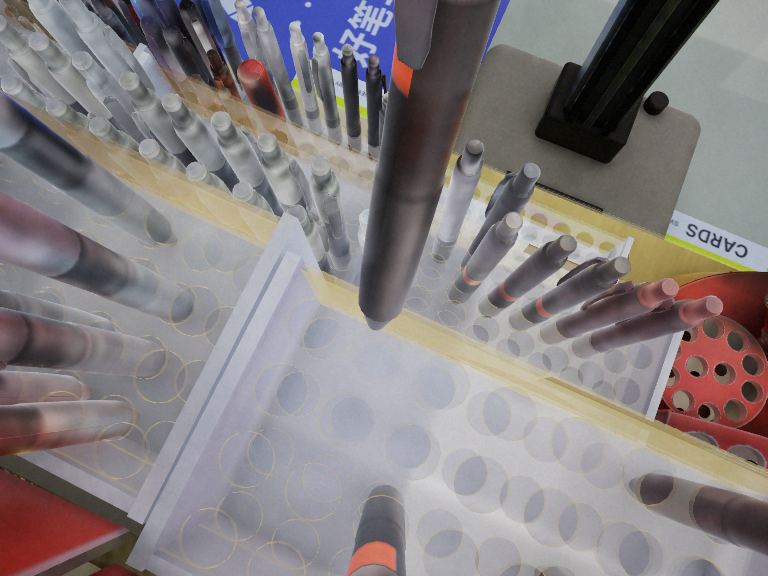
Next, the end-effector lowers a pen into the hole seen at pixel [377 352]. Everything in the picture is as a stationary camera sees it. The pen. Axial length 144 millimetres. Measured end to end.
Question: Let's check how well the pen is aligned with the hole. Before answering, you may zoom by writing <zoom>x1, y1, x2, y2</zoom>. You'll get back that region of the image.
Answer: <zoom>300, 240, 460, 400</zoom>
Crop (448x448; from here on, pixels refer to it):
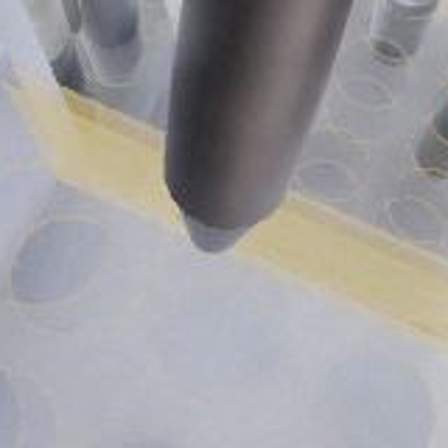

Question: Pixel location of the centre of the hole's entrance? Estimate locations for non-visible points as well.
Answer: [216, 315]

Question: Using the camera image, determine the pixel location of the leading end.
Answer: [212, 236]

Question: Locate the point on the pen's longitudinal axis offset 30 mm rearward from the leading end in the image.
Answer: [250, 67]

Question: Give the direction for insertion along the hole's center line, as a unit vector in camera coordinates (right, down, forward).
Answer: [-0.01, 0.24, 0.97]

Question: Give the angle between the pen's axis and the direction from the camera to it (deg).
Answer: 24 degrees

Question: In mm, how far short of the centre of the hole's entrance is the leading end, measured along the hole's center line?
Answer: Can't tell exactly from nearly end-on: probably 0 to 11 mm. A side view would help.

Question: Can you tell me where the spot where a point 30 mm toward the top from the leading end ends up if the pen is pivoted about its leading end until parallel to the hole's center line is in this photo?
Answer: [209, 160]

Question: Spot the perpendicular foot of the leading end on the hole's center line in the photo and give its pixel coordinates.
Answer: [216, 312]

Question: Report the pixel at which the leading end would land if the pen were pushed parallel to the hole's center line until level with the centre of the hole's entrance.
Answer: [212, 240]

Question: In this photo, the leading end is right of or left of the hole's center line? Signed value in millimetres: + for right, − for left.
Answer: 0

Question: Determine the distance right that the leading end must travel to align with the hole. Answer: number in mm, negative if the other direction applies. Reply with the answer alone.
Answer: 0

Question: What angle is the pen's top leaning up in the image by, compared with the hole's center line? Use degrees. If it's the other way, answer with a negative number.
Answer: 13

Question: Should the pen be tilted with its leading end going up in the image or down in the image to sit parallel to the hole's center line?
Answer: Up

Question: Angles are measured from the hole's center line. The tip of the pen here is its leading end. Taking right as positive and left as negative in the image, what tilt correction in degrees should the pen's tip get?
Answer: 5°

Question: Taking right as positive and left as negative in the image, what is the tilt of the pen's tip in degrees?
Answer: -5°

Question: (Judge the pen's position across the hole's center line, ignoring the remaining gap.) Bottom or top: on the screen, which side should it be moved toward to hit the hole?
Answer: bottom

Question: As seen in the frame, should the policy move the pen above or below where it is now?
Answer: Below
